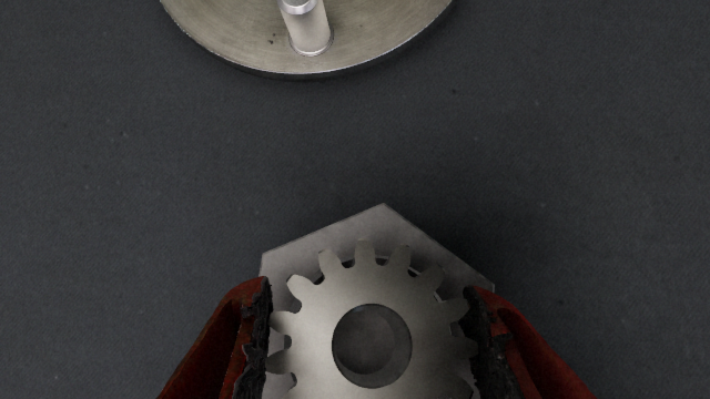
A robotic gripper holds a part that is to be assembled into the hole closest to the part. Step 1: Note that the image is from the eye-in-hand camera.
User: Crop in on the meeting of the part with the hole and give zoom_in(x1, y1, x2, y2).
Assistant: zoom_in(180, 79, 500, 399)
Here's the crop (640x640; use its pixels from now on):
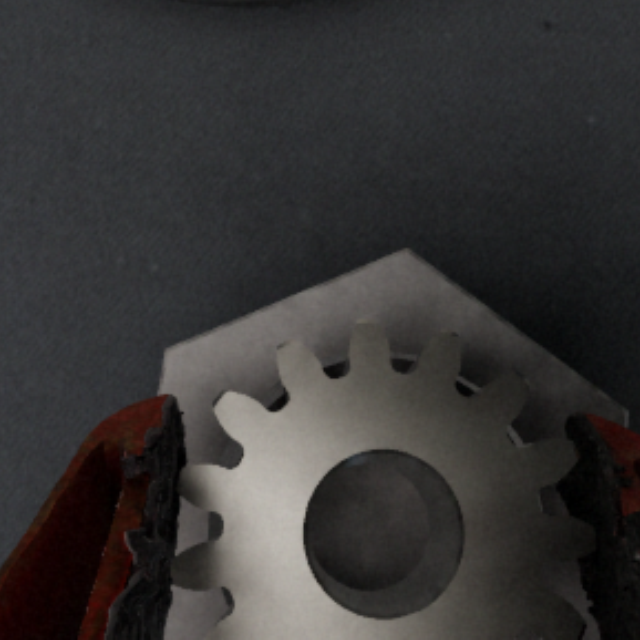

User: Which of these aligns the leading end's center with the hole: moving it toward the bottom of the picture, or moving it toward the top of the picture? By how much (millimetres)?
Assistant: Up, 0.4 mm

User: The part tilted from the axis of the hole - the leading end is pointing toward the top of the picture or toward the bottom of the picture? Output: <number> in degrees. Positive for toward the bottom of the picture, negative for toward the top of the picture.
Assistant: 5.9

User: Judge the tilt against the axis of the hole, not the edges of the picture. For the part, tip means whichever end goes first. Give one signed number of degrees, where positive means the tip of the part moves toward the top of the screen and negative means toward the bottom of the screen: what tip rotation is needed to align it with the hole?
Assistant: 5.9

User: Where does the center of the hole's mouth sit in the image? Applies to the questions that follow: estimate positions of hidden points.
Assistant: (373, 518)

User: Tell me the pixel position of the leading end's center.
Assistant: (368, 525)

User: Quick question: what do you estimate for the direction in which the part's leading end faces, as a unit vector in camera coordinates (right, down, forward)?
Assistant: [-0.04, 0.29, 0.96]

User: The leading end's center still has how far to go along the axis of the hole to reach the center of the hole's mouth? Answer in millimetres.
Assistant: Can't tell exactly when looking along the axis: about 0 to 10 mm. A side view would help.

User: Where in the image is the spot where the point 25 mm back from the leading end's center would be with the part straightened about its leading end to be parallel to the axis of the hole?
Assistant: (352, 559)

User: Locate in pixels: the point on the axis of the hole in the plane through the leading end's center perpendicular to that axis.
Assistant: (371, 522)

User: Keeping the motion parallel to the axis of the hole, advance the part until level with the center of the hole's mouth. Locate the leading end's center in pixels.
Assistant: (370, 521)
